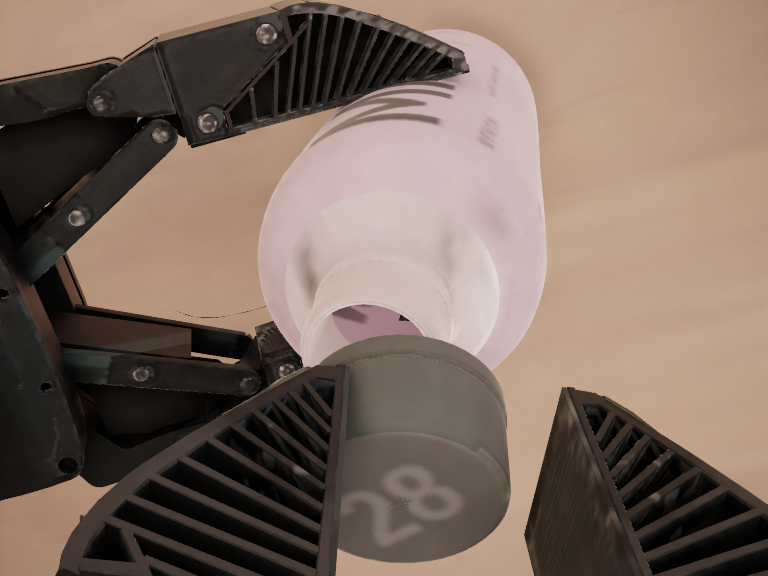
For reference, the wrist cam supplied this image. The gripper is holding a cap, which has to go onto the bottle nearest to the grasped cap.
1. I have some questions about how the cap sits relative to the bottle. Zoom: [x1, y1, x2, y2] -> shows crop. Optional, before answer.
[240, 196, 620, 576]
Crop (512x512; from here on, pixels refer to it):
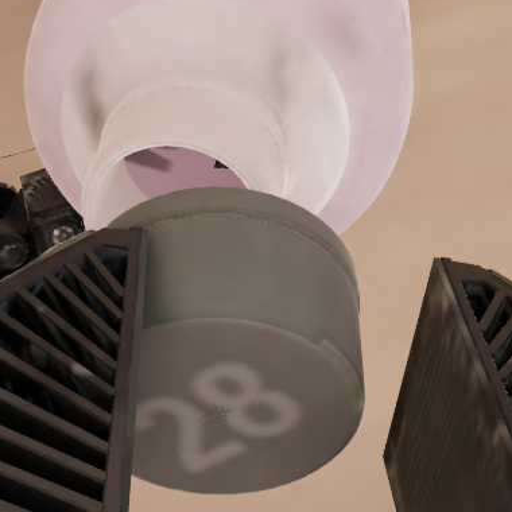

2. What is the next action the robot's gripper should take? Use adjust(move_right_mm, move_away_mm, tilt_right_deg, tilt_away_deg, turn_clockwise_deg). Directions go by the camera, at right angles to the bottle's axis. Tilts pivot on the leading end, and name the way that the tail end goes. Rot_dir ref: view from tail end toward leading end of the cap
adjust(-7.1, 4.5, -9, -10, 0)

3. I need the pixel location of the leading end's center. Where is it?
(218, 287)

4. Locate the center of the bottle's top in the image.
(174, 221)

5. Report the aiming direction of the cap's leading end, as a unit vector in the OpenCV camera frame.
[0.03, -0.61, 0.79]

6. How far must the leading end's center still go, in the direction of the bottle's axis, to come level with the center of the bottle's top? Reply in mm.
17.4 mm

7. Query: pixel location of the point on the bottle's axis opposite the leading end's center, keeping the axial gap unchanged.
(148, 301)

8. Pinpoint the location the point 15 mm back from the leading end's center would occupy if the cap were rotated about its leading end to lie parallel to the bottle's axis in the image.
(199, 374)

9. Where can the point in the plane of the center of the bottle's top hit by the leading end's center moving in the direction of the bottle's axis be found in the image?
(236, 207)
